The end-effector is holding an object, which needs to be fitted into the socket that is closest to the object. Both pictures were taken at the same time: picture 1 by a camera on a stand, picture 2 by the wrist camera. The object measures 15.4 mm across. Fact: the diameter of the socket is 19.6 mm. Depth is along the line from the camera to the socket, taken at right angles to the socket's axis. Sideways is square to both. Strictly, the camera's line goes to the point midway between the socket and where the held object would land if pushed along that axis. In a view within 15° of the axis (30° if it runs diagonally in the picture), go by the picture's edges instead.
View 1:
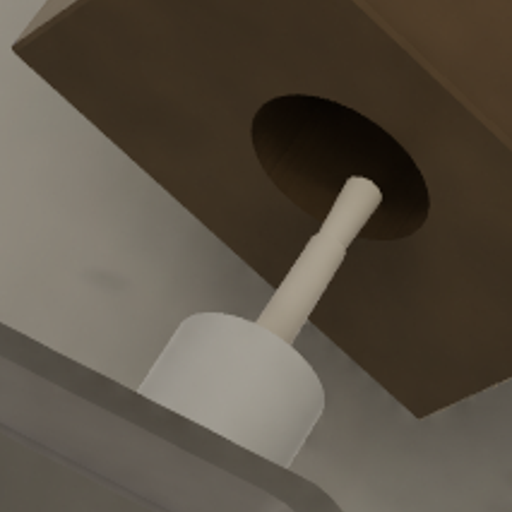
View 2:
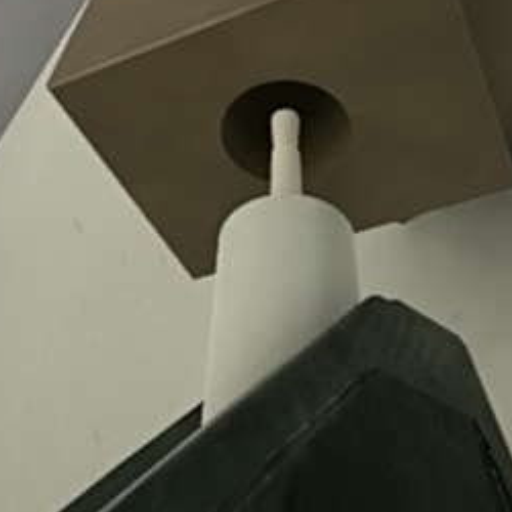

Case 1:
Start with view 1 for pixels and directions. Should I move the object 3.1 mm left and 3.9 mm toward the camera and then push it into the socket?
No. That move goes the wrong way. Shift the object 3.1 mm left and 3.9 mm away from the camera. Then guide it straight in.

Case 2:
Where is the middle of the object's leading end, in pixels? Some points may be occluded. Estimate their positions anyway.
(369, 183)

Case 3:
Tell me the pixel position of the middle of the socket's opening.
(339, 168)

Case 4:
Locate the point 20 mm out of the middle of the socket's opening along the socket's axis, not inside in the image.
(242, 313)

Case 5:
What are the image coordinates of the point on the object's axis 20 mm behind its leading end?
(274, 332)

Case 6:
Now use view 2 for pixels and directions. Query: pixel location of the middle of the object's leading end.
(285, 116)

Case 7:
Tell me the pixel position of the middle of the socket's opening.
(285, 134)

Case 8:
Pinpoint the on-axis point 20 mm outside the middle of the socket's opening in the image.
(284, 232)

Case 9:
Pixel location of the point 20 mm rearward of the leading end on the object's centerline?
(286, 214)

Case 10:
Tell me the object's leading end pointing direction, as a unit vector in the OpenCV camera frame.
[0.01, -0.57, 0.82]

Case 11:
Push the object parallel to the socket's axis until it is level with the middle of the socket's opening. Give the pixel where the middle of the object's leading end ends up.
(285, 107)

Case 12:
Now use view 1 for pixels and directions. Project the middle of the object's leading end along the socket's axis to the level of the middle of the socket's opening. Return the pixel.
(379, 167)

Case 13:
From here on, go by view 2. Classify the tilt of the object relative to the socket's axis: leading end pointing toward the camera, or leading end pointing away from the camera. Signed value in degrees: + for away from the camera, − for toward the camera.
0
